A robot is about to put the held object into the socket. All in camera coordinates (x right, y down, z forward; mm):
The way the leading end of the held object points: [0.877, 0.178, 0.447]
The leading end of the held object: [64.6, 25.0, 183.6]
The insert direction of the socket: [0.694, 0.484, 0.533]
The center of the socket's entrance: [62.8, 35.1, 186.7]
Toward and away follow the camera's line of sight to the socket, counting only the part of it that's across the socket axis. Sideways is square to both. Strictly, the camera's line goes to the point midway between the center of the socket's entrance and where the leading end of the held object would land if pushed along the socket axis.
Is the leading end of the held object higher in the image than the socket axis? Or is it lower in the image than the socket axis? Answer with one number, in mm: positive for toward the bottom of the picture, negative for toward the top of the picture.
-9.3
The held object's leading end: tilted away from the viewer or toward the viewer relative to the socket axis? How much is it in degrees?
1 degree toward
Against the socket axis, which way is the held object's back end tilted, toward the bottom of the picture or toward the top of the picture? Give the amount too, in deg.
21 degrees down
